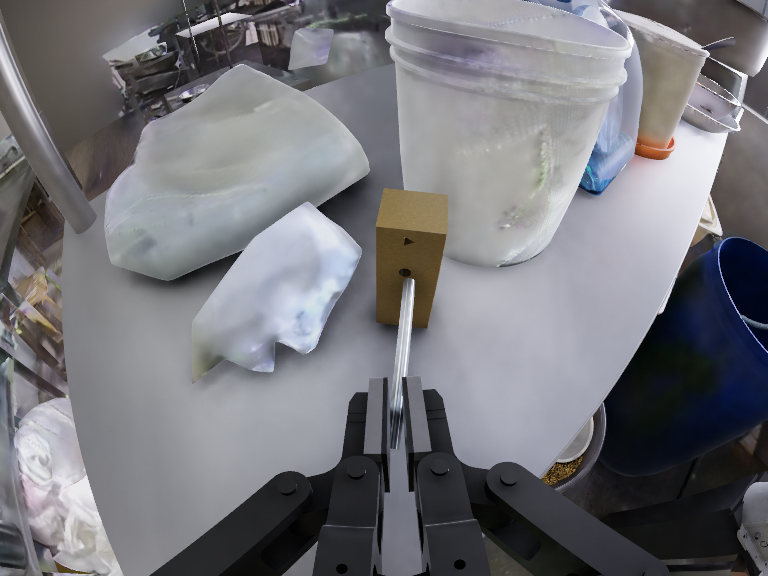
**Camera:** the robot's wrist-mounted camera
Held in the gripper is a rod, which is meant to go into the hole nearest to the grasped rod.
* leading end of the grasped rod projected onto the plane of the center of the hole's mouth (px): [410, 275]
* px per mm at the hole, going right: 2.0
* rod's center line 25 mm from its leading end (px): [405, 325]

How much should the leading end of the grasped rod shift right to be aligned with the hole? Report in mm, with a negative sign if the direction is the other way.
-2.7

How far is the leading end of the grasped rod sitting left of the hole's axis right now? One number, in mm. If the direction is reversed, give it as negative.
-2.7

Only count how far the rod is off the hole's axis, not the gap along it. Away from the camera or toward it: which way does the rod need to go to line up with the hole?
toward

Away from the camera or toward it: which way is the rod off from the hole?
away
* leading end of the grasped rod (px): [409, 281]
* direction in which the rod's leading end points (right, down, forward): [0.11, -0.79, 0.60]
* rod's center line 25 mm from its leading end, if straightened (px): [404, 324]
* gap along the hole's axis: 3.9 mm
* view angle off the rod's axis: 52 degrees

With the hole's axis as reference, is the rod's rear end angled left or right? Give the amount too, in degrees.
1 degree right
